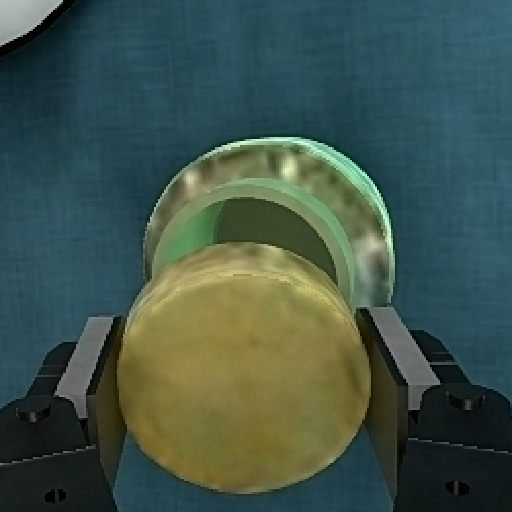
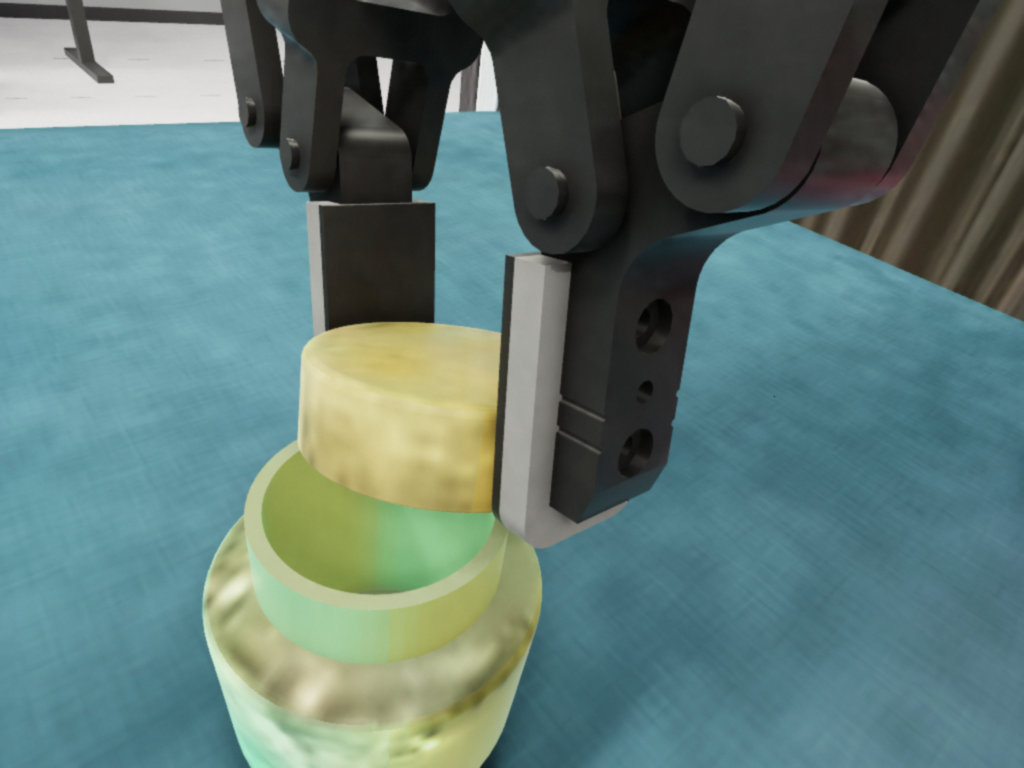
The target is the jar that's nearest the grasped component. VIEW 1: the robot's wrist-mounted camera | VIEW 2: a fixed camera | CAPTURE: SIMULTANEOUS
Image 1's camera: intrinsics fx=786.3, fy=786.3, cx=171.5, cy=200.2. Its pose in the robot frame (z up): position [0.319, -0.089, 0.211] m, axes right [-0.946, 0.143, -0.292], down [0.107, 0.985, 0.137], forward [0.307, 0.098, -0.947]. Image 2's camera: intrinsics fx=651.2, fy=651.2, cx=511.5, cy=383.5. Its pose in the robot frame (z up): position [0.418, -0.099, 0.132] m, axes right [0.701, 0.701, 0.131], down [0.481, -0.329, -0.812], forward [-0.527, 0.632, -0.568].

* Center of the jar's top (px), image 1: (247, 285)
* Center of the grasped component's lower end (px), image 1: (240, 349)
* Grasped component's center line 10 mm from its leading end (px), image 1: (241, 376)
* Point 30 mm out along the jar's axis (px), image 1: (212, 326)
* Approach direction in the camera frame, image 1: [0.29, -0.14, 0.95]
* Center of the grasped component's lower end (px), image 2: (446, 442)
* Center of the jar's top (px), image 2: (383, 498)
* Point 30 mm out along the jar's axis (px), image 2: (387, 342)
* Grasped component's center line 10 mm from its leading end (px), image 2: (453, 386)
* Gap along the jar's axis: 7.2 mm
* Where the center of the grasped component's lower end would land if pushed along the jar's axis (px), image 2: (443, 474)
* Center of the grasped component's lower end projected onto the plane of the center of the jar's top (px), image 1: (247, 338)

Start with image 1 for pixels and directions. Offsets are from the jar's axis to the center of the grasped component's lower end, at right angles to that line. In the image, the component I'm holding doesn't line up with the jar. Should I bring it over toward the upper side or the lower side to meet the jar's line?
upper

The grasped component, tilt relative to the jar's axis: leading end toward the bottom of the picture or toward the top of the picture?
Up

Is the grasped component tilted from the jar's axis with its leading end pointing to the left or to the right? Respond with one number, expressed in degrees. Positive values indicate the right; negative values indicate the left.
-13

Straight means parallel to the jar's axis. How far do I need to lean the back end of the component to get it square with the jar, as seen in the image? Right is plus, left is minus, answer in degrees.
-13°
